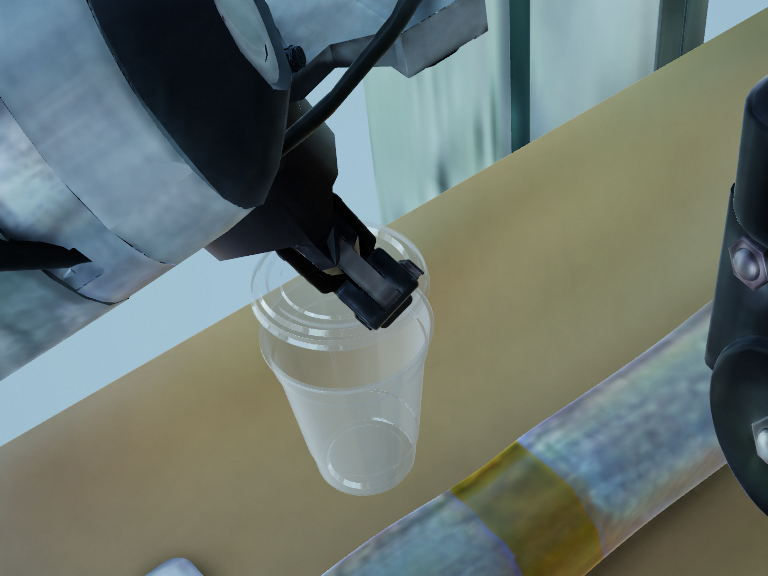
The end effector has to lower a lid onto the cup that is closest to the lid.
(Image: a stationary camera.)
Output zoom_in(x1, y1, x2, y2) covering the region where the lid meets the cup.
zoom_in(130, 120, 460, 450)
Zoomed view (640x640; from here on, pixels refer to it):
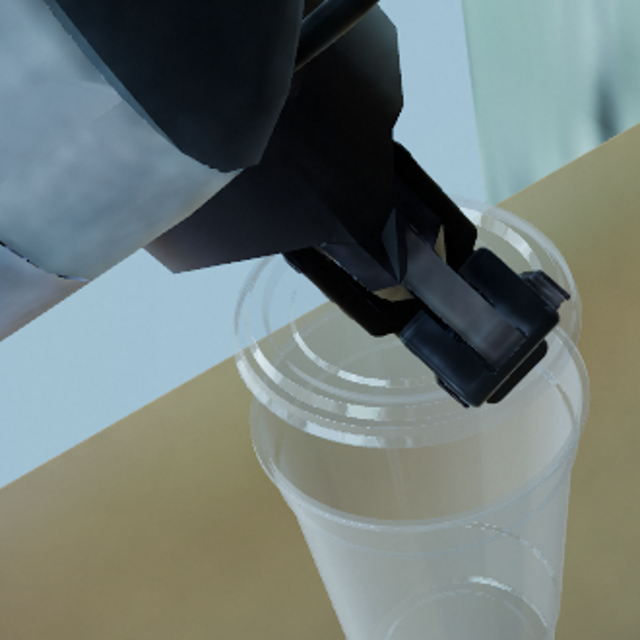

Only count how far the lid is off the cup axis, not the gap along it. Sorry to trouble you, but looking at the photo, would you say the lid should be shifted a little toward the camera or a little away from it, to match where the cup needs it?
toward

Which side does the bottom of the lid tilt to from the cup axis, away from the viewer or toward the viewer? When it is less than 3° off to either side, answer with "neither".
neither

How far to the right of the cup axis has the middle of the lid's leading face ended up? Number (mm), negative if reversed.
-0.1

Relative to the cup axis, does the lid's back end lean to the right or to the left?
right

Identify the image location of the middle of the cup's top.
(419, 399)

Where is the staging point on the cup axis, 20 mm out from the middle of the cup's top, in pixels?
(410, 345)

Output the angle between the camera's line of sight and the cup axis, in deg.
45

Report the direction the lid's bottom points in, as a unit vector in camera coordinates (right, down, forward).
[0.06, 0.72, 0.69]

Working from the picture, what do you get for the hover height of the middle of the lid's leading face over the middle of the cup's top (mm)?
5.1

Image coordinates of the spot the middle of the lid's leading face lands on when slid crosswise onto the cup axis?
(416, 385)

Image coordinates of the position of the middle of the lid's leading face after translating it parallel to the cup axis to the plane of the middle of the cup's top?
(408, 334)
